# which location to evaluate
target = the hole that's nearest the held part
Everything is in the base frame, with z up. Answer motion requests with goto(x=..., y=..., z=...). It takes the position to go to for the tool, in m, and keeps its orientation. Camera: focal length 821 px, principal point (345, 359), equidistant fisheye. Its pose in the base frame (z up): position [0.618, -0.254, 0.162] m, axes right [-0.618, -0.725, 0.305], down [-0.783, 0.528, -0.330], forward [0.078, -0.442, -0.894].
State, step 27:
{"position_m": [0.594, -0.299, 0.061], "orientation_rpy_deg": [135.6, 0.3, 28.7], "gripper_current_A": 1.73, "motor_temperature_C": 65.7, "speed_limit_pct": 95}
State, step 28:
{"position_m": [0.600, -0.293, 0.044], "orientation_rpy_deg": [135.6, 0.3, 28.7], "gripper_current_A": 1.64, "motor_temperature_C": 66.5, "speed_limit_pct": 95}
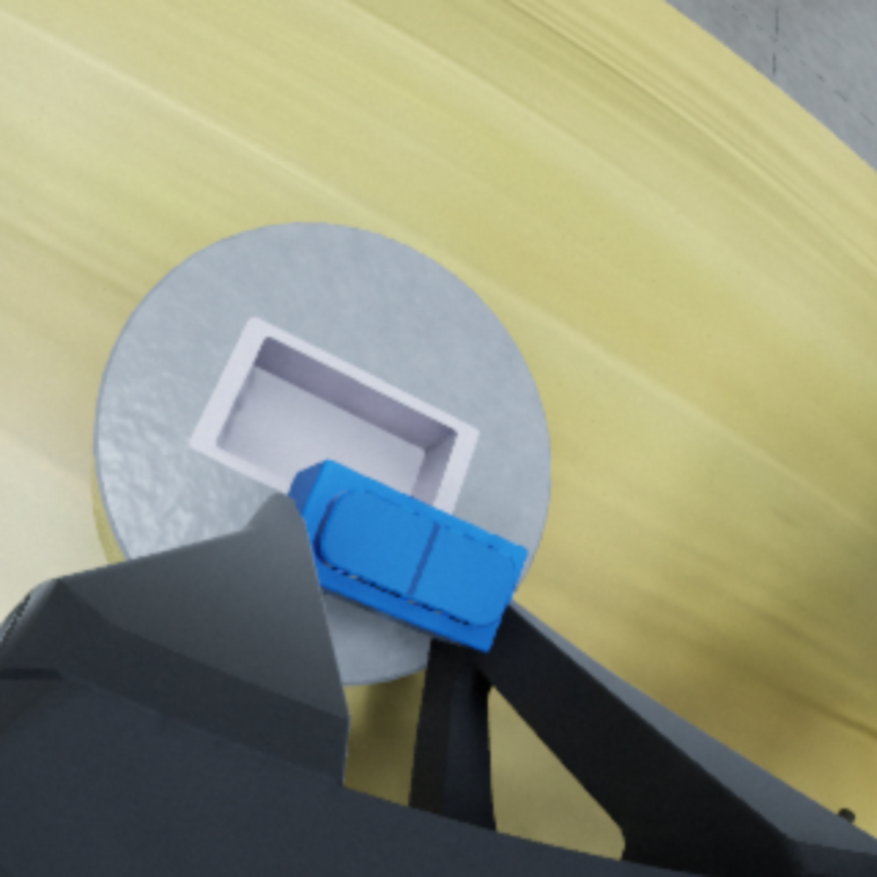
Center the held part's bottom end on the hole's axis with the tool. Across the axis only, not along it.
goto(x=0.617, y=-0.303, z=0.044)

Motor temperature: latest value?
66.5 C
